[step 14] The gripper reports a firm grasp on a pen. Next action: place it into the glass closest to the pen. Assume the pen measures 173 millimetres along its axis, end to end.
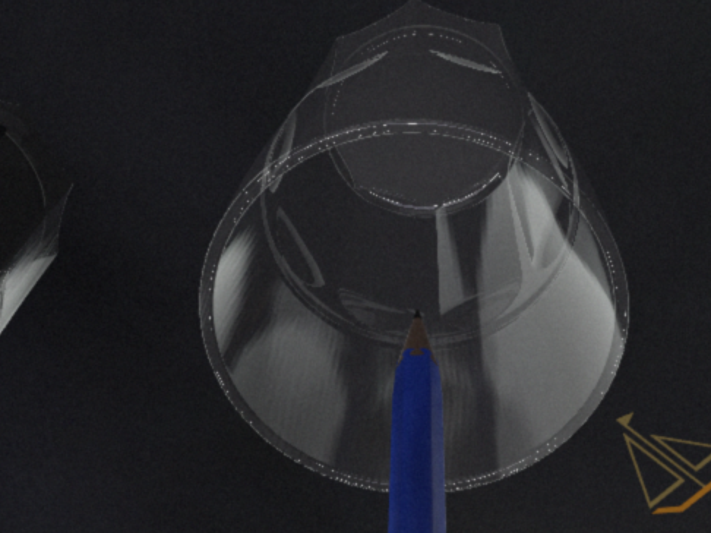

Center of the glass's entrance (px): [413, 326]
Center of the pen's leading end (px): [417, 310]
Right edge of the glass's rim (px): [615, 336]
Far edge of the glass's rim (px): [406, 487]
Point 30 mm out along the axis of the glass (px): [408, 421]
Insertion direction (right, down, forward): [0.02, -0.50, 0.86]
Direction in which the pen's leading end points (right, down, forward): [0.00, -0.60, 0.80]
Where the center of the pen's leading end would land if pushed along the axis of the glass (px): [418, 299]

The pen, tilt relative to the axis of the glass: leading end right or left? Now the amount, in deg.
Left, 1°

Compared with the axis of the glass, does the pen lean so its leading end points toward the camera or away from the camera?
Toward

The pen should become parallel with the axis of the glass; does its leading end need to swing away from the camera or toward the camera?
Away

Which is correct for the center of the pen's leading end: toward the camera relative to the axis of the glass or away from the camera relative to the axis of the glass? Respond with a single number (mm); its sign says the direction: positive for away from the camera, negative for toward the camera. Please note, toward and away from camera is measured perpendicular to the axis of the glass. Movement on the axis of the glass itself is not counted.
-6
